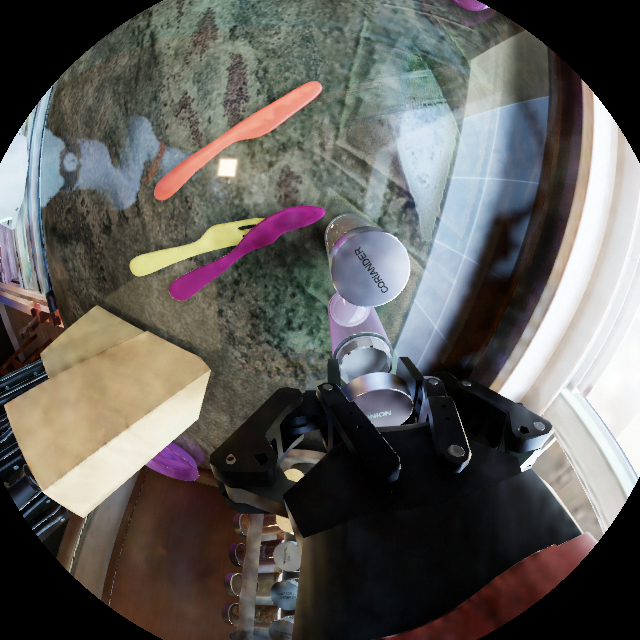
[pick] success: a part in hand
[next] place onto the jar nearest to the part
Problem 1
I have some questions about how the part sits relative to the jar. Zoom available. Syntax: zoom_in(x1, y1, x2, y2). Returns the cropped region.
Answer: zoom_in(290, 330, 430, 470)
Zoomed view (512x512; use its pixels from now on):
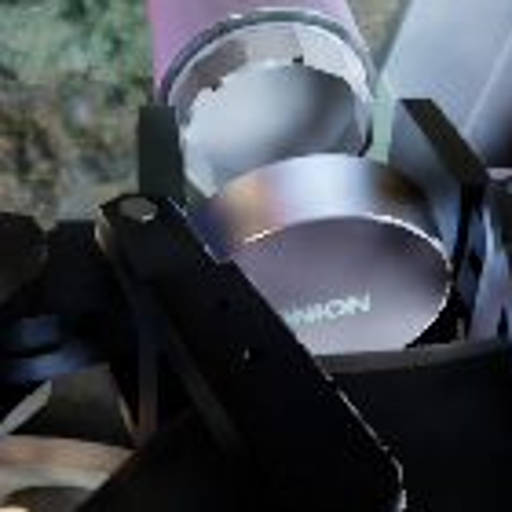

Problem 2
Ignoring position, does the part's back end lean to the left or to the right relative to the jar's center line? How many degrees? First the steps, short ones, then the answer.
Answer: Leading end at (305, 250)
10 mm back along its center line: (315, 297)
If it were straight, that would be at (316, 296)
The difference has a component of 1.3 px to the left
At about 6.42 px/mm, that's 1.3 / 6.42 = 0.2 mm
Its back end leans asin(0.2 / 10) = 1° that way, so its leading end points to the right
So: left, 1°
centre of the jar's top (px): (277, 139)
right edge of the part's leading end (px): (432, 217)
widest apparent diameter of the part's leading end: 264 px
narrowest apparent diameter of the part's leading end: 166 px
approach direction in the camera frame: [-0.02, -0.50, 0.87]
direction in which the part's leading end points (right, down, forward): [0.00, -0.51, 0.86]
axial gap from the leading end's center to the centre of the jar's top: 25.8 mm
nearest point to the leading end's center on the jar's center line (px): (302, 242)
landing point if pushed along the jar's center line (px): (279, 146)
